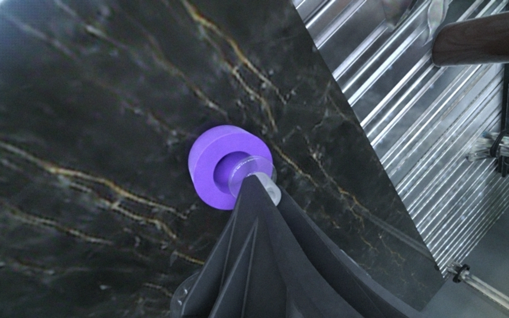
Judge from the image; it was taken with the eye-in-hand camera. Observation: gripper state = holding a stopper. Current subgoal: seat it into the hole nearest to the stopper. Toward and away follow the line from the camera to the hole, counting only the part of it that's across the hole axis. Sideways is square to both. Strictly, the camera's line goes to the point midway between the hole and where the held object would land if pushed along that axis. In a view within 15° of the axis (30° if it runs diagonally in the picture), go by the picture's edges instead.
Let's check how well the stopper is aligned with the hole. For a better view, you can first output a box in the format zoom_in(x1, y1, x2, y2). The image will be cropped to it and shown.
zoom_in(160, 110, 280, 230)
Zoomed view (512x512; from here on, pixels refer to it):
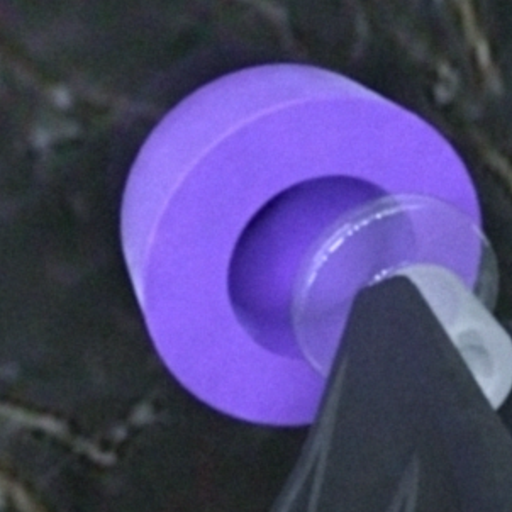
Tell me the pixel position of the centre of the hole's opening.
(326, 270)
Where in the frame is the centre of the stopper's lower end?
(390, 290)
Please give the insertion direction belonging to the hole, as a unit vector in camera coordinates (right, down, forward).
[-0.40, -0.32, 0.86]
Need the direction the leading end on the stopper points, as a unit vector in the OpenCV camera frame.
[-0.36, -0.35, 0.86]
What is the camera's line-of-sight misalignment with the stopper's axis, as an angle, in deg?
34
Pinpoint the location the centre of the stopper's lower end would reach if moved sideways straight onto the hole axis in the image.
(357, 307)
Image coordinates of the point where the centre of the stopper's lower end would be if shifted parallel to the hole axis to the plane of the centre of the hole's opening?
(357, 255)
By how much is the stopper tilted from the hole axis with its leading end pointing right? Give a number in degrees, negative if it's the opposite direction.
3
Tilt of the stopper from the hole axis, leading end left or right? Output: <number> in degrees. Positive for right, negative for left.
3
